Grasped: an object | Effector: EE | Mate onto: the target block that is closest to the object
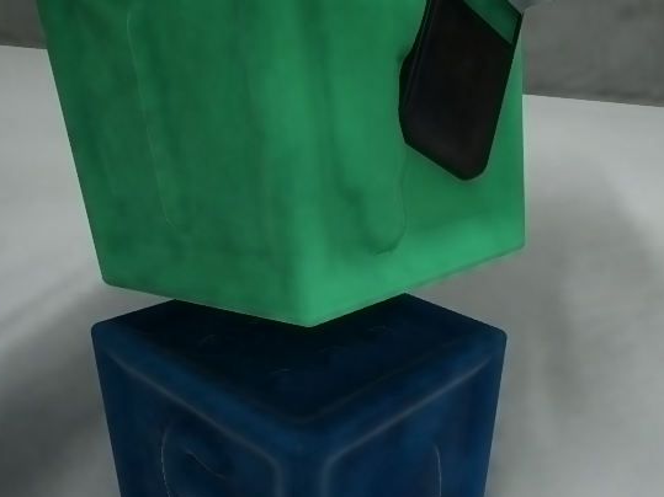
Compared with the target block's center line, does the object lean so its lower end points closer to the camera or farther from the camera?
closer

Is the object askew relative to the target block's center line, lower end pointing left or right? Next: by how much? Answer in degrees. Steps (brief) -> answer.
Lower end at (319, 268)
30 mm back along its center line: (297, 89)
If it were straight, that would be at (320, 90)
The difference has a component of 22.5 px left
At about 6.3 px/mm, that's 22.5 / 6.3 = 3.6 mm
Its top leans asin(3.6 / 30) = 7° that way, so its lower end points right
So: 7° right

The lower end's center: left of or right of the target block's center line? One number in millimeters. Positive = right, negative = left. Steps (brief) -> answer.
Lower end at (319, 268), target block at (307, 326)
Gap along the axis ≈ 11.0 mm
Pushed straight on, it lands at (319, 323)
Its miss has a component of 11.6 px right
Scale that way ≈ 5.45 px/mm
Offset = 11.6 / 5.45 = 2.1 mm
So: 2.1

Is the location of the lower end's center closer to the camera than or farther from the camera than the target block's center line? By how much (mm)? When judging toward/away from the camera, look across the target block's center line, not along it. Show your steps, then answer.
Lower end at (319, 268), target block at (307, 326)
Gap along the axis ≈ 11.0 mm
Pushed straight on, it lands at (319, 323)
Its miss has a component of 2.7 px farther from the camera
Scale that way ≈ 2.36 px/mm
Offset = 2.7 / 2.36 = 1.1 mm
So: 1.1 mm farther
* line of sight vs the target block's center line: 64°
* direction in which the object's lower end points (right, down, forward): [0.07, 0.94, 0.34]
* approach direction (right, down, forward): [-0.08, 0.88, 0.47]
